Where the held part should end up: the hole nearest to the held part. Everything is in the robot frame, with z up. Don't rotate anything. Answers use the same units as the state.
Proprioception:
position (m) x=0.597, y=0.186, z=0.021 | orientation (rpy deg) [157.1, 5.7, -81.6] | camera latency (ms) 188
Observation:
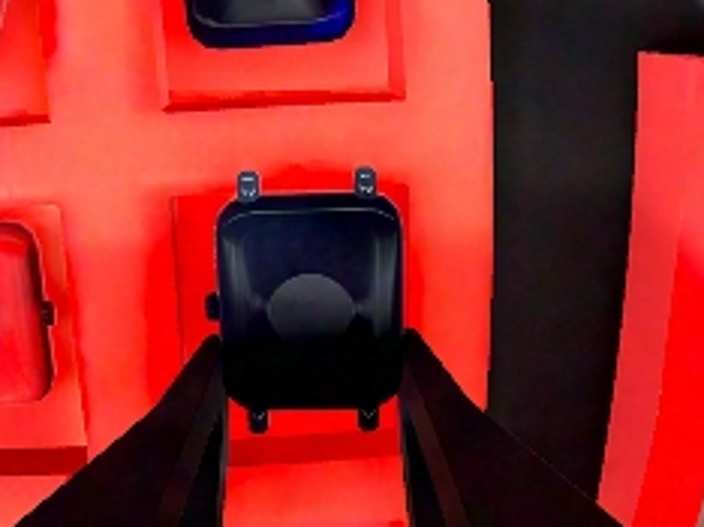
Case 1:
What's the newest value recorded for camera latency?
188 ms
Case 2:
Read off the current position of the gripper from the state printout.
x=0.597, y=0.186, z=0.021
